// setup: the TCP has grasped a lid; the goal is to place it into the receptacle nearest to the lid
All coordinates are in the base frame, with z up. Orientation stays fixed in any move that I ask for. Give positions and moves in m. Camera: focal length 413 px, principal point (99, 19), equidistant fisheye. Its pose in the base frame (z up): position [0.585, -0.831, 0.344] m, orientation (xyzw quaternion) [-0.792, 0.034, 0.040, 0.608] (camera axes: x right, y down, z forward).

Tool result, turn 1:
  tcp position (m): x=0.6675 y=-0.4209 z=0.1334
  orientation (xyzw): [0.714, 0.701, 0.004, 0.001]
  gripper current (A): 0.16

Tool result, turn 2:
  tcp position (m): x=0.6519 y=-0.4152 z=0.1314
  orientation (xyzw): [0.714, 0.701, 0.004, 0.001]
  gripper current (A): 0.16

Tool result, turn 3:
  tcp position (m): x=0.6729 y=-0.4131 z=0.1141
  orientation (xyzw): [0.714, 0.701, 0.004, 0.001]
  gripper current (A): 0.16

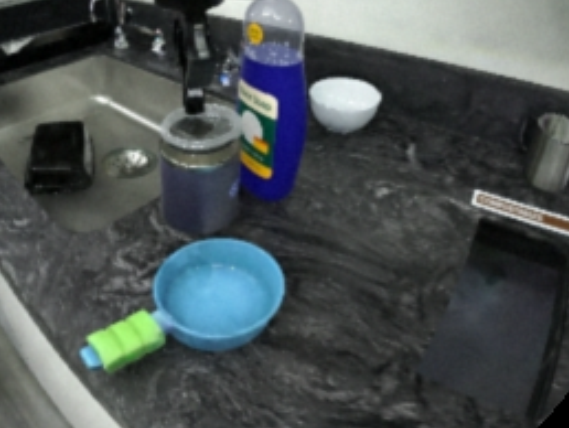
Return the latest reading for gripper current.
0.16 A
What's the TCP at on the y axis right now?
-0.4131
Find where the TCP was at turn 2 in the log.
x=0.6519 y=-0.4152 z=0.1314
